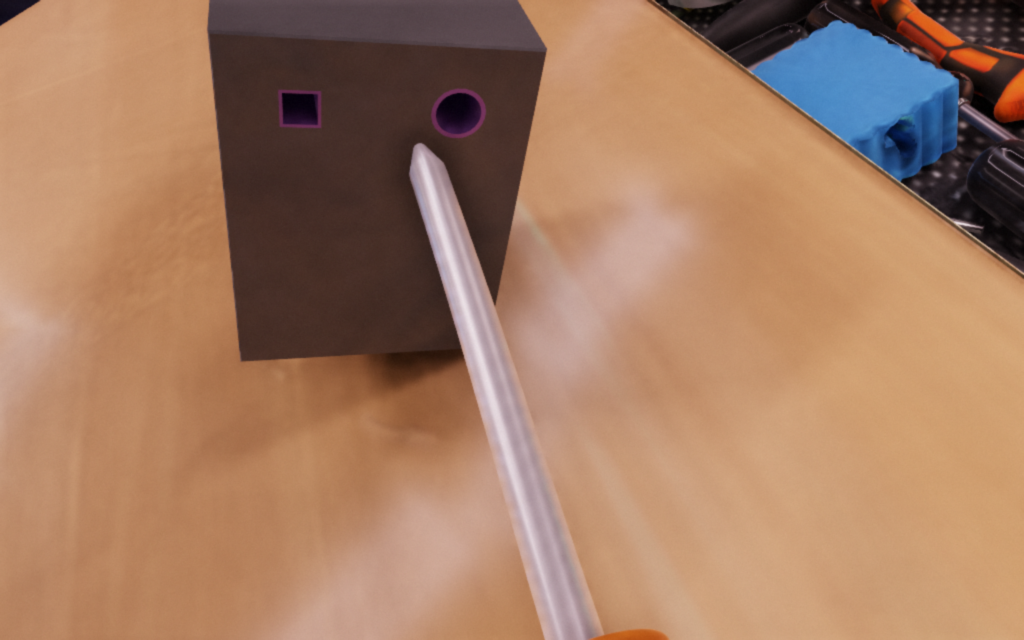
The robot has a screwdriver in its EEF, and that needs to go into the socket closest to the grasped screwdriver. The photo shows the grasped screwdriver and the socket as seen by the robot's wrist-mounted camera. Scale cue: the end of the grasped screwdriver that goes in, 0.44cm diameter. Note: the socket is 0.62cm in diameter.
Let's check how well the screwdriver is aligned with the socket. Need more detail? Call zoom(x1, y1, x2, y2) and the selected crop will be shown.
zoom(240, 10, 560, 330)
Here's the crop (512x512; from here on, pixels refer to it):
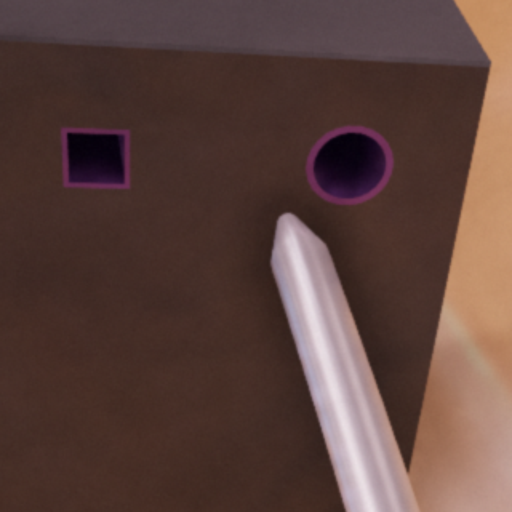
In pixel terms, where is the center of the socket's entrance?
(350, 166)
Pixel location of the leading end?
(287, 221)
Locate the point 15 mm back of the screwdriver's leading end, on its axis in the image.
(332, 359)
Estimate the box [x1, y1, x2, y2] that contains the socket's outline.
[313, 132, 386, 198]
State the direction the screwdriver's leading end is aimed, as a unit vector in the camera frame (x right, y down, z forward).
[-0.28, -0.76, 0.58]
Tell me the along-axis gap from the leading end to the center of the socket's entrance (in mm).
10.7
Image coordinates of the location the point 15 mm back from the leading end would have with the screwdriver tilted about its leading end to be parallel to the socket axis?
(322, 339)
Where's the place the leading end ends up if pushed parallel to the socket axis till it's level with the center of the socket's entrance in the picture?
(266, 151)
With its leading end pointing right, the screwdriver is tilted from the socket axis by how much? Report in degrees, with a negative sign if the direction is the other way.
-0.7
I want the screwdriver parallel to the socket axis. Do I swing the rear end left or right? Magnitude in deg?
0.7° left
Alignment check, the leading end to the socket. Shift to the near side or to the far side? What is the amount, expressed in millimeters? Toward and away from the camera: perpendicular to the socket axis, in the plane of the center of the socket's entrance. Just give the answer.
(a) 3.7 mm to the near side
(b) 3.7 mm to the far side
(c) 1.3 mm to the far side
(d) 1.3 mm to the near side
b
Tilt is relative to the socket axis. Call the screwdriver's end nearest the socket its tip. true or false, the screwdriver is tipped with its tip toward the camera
true
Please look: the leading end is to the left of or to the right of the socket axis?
left
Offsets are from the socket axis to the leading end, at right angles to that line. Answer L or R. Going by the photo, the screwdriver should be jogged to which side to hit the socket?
R
